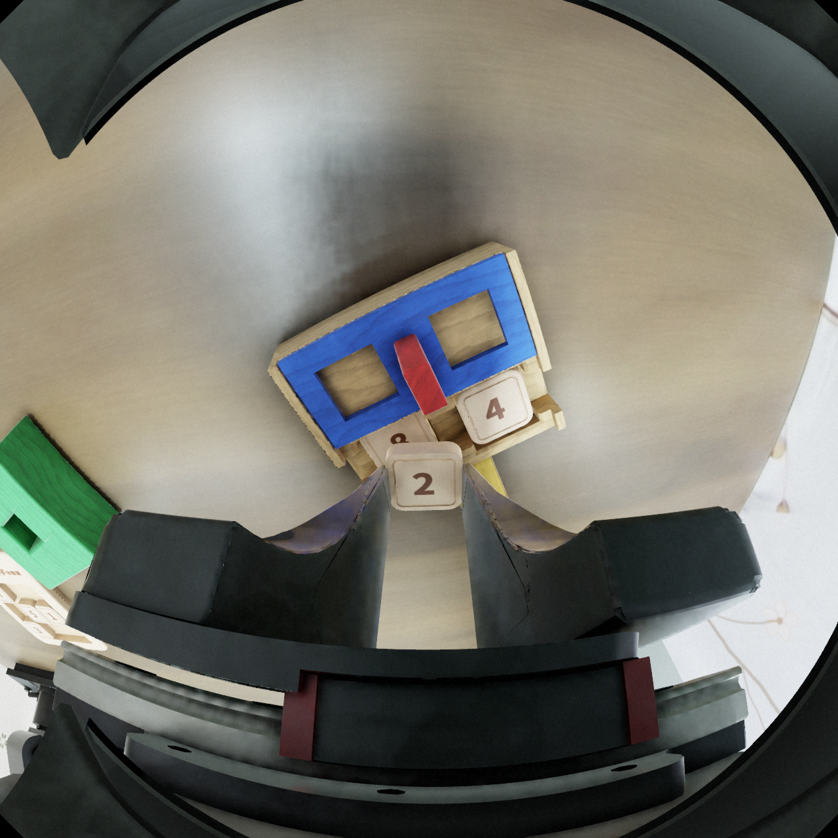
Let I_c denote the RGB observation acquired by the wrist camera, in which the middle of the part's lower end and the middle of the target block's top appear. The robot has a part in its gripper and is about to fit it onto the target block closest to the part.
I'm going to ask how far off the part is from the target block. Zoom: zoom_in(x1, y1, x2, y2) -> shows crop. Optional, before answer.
zoom_in(320, 320, 550, 550)
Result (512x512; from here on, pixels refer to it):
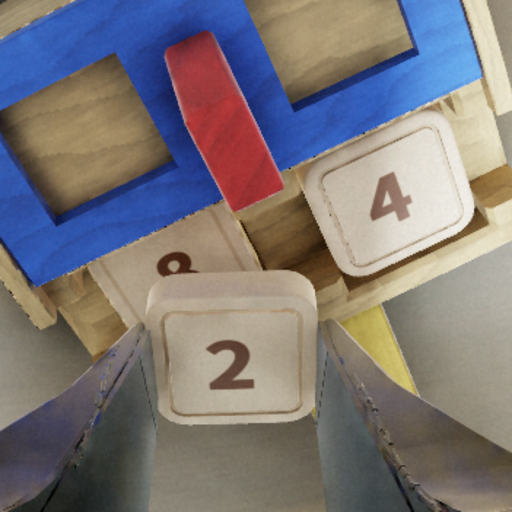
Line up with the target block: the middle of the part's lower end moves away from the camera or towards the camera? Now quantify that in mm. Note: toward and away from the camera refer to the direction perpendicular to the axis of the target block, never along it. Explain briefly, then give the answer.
Leading end at (234, 337), target block at (178, 274)
Gap along the axis ≈ 16.1 mm
Pushed straight on, it lands at (218, 283)
Its miss has a component of 18.3 px away from the camera
Scale that way ≈ 4.3 px/mm
Offset = 18.3 / 4.3 = 4.3 mm
Final answer: towards, 4.3 mm
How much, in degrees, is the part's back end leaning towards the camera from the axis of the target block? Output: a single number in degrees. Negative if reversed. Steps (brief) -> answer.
Leading end at (234, 337)
10 mm back along its center line: (233, 374)
If it were straight, that would be at (244, 375)
The difference has a component of 2.7 px towards the camera
At about 4.39 px/mm, that's 2.7 / 4.39 = 0.6 mm
Its back end leans asin(0.6 / 10) = 3° that way, so its leading end points away from the camera
Final answer: 3
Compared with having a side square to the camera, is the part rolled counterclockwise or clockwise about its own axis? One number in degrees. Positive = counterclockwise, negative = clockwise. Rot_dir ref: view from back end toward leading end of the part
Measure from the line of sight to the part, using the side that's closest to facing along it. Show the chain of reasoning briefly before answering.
Across its leading end, its midline runs from (153, 339) to (314, 334)
Square to the camera, that would run from (153, 335) to (314, 337)
So it's rolled about 3° counterclockwise
Final answer: 3
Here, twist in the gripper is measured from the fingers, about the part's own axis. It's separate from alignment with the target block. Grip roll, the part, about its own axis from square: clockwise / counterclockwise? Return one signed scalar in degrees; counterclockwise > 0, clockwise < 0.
1
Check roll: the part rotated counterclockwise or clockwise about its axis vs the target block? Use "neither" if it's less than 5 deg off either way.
clockwise
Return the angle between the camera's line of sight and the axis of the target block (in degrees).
36 deg
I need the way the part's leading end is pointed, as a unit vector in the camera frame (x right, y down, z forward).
[0.02, -0.51, 0.86]
